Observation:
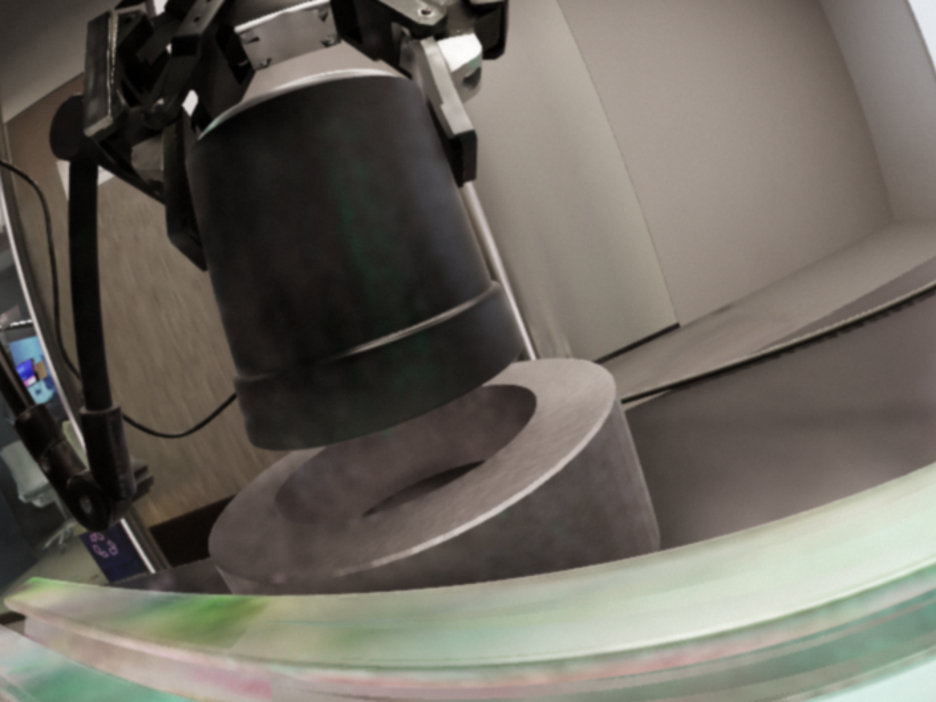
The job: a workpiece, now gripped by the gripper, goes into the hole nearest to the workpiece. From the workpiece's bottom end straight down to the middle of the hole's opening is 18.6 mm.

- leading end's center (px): [384, 383]
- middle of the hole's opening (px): [401, 444]
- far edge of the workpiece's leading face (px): [373, 359]
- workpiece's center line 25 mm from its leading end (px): [351, 292]
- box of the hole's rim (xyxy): [274, 384, 536, 523]
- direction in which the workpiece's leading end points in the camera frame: [0.29, 0.94, 0.20]
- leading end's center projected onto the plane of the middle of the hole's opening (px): [411, 447]
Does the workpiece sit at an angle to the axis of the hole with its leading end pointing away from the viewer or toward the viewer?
away
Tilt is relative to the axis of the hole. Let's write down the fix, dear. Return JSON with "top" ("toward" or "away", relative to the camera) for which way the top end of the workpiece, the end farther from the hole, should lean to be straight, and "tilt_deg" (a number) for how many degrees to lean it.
{"top": "away", "tilt_deg": 3}
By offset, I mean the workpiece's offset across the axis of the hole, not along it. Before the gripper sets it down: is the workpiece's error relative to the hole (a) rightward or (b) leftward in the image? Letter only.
a
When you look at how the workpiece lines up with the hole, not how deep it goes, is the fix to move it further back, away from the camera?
Yes
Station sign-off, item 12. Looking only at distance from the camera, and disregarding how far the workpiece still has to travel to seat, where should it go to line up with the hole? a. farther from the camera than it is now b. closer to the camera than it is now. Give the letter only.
a
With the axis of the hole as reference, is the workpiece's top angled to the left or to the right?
right
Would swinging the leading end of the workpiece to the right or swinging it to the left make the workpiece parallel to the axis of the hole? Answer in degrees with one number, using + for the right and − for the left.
3
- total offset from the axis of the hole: 6.3 mm
